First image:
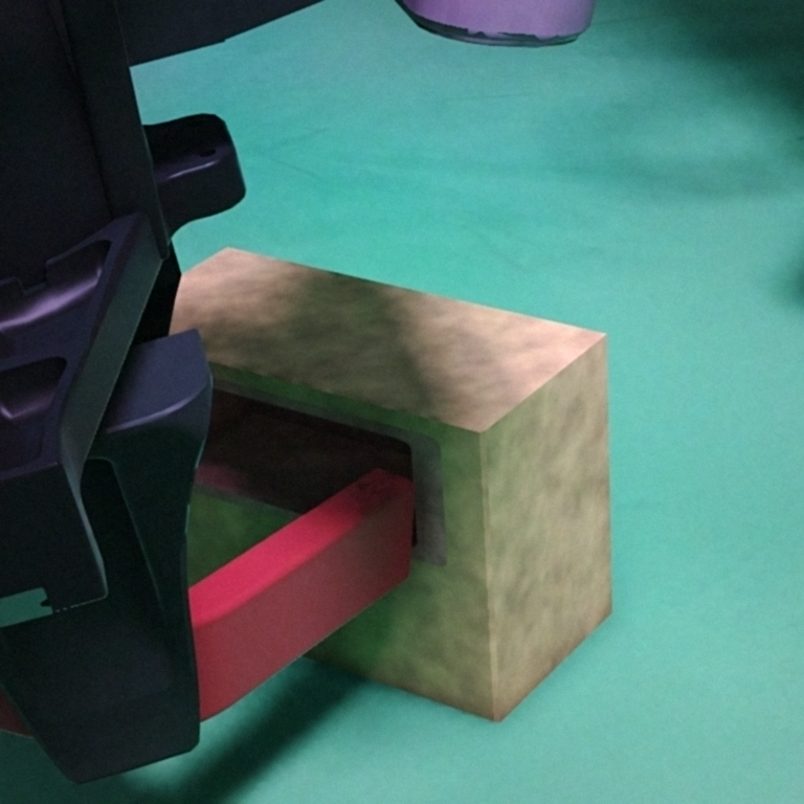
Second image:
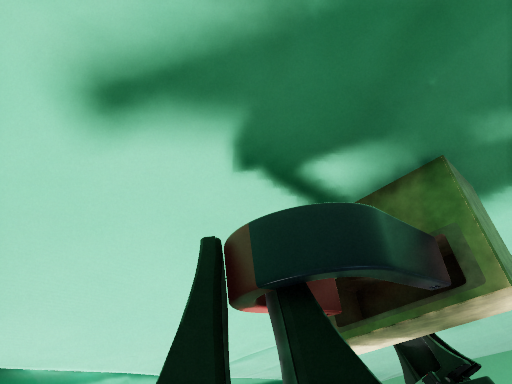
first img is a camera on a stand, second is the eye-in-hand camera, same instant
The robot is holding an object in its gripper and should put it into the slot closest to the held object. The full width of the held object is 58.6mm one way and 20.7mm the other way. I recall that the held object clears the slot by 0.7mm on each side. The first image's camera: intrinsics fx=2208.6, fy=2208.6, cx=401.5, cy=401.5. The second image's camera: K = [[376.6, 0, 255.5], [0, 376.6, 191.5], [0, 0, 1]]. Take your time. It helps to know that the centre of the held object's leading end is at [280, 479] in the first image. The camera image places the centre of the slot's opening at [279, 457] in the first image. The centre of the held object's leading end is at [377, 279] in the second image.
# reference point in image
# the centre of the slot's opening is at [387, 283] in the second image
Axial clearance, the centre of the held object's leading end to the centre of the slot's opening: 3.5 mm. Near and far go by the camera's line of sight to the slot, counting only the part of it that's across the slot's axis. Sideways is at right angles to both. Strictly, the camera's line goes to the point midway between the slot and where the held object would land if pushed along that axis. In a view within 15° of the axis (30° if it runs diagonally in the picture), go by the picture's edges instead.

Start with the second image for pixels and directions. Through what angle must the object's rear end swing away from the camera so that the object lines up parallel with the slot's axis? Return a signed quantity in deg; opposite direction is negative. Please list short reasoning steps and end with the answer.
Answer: Leading end at [377, 279]
50 mm back along its center line: [311, 265]
If it were straight, that would be at [309, 254]
The difference has a component of 5.0 px nearer to the camera
At about 2.3 px/mm, that's 5.0 / 2.3 = 2.2 mm
Its rear end leans asin(2.2 / 50) = 3° that way, so its leading end points further from the camera
Answer: 3

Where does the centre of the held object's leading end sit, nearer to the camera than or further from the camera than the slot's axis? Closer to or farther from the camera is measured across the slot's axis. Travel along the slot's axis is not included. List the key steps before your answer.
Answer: The second image: leading end at [377, 279], slot at [387, 283]
The first image: leading end at [280, 479], slot at [279, 457]
Let g be the gap along the axis, d the offset away from the second image's camera, and s the offset downward in the second image
s ≈ 0.1 mm
In the second image it looks 4.7 mm out along the axis: 0.45 g + 0.89 d = 4.7
In the first image it looks 2.2 mm out along the axis: 0.74 g - 0.12 d - 0.66 s = 2.2
Solving: g = 3.6 mm, d = 3.4 mm
Answer: Further

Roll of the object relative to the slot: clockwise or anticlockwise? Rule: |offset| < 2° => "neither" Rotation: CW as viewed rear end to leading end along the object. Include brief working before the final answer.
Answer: Across its leading end, its midline runs from [370, 257] to [383, 302]
Matched to the slot, that would run from [369, 257] to [385, 302]
So it's rolled about 5° clockwise
Answer: Clockwise

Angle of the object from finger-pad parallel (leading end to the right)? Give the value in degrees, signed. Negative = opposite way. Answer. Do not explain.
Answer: 44

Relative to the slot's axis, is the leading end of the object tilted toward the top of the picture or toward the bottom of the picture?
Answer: Up

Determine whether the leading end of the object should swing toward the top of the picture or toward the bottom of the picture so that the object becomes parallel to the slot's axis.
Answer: Down
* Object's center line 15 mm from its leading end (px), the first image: [230, 510]
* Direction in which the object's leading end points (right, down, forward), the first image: [0.56, -0.34, 0.76]
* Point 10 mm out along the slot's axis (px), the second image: [376, 279]
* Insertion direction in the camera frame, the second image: [0.68, 0.33, 0.65]
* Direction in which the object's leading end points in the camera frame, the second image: [0.68, 0.26, 0.69]
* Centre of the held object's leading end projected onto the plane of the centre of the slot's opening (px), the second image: [380, 280]
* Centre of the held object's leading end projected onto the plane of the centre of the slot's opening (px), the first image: [292, 471]

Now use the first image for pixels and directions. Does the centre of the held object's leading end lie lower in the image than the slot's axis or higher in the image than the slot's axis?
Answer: Lower

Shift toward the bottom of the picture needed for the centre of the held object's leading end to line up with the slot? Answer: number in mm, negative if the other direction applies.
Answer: -3.4

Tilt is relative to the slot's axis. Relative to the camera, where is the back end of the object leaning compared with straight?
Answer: Toward the camera

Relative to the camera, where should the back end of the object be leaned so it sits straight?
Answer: Away from the camera
